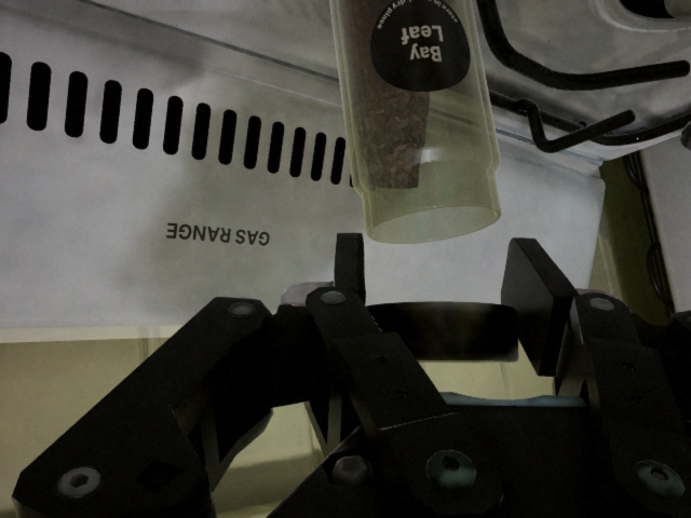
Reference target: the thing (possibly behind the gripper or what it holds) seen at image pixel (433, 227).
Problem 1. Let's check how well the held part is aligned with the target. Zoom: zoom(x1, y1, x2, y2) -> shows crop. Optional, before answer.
zoom(250, 90, 570, 410)
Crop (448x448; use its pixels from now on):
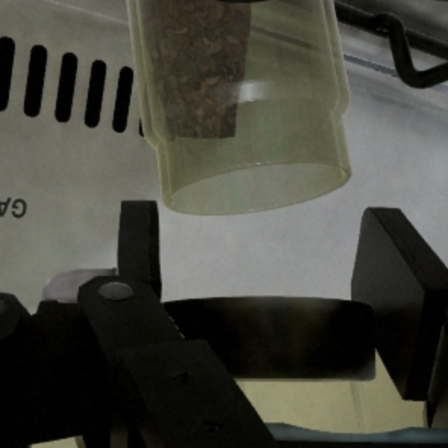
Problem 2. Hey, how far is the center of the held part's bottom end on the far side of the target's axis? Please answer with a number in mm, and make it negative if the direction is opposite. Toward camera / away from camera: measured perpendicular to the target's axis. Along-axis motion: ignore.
0
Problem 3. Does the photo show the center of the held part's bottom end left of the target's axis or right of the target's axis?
Left
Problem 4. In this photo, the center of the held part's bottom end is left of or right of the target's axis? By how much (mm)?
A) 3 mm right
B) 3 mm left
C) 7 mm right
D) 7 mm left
B
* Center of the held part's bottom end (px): (257, 307)
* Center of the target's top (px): (256, 192)
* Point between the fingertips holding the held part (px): (252, 245)
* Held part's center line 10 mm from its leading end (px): (258, 359)
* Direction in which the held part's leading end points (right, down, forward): [0.01, -0.98, 0.18]
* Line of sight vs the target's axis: 76°
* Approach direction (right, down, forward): [-0.11, -0.97, 0.21]
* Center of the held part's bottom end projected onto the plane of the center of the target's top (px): (241, 195)
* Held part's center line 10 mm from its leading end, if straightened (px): (265, 358)
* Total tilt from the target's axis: 7°
